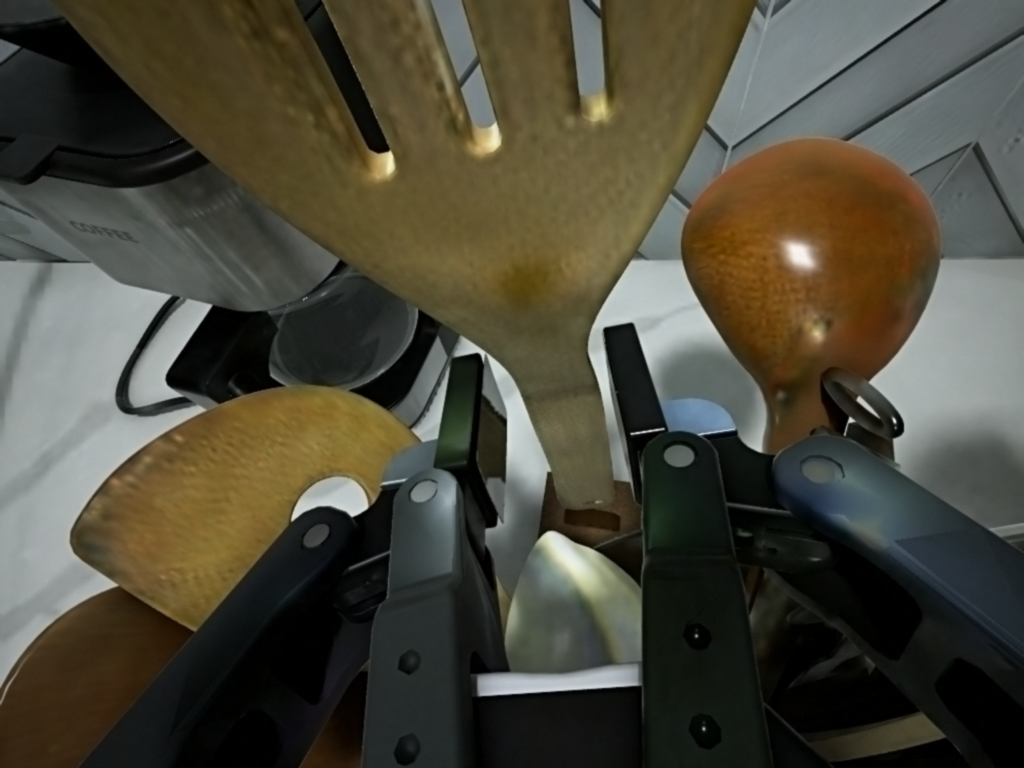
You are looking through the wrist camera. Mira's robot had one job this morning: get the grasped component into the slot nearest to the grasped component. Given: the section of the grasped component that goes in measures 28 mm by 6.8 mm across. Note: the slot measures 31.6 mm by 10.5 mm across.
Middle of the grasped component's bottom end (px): [590, 503]
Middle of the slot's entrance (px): [592, 518]
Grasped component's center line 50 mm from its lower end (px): [583, 483]
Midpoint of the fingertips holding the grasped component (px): [551, 371]
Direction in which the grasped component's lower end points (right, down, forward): [0.20, 0.40, 0.90]

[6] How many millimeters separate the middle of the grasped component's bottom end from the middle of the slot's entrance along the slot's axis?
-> Hard to tell from nearly end-on: about 0 to 23 mm. A look from the side would help.
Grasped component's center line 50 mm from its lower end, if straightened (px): [592, 474]
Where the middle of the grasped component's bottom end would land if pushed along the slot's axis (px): [589, 510]

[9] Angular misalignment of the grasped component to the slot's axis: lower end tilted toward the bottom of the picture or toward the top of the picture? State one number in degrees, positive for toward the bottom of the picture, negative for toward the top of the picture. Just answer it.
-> -5

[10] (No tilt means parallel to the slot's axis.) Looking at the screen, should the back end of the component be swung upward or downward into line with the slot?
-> upward

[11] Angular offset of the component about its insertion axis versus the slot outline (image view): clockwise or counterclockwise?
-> counterclockwise

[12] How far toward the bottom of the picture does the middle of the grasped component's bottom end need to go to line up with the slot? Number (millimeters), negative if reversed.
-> 4.5

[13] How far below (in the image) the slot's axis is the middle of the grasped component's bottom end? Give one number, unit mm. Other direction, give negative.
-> -4.5

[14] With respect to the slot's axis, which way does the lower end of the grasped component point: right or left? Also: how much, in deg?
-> Right, 5°

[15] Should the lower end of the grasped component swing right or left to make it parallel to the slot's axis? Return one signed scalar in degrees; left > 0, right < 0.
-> 5
